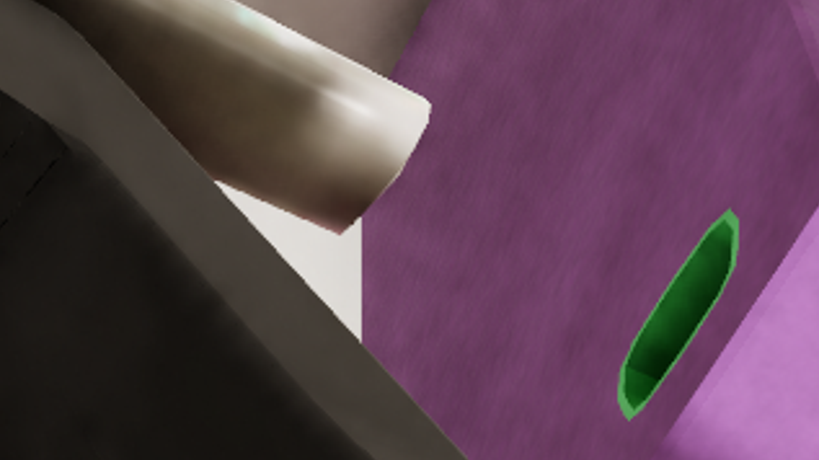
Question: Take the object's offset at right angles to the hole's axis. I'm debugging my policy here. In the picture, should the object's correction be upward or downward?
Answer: Downward
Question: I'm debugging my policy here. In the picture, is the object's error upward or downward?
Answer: Upward
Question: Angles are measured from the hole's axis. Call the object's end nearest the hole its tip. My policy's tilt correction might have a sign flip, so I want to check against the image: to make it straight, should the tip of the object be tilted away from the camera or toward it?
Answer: The tip should be tilted toward the camera.
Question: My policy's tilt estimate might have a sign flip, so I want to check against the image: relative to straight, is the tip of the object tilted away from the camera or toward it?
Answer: The tip is tilted away from the camera.
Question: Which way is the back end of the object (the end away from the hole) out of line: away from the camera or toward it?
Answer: Toward it
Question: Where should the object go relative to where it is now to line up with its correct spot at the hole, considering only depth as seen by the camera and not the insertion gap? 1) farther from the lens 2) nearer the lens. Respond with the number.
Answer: 1
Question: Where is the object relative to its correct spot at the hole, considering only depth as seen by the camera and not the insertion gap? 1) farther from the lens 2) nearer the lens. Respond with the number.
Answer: 2
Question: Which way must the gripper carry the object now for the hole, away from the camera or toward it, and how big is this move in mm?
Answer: Away from the camera, 0.7 mm.
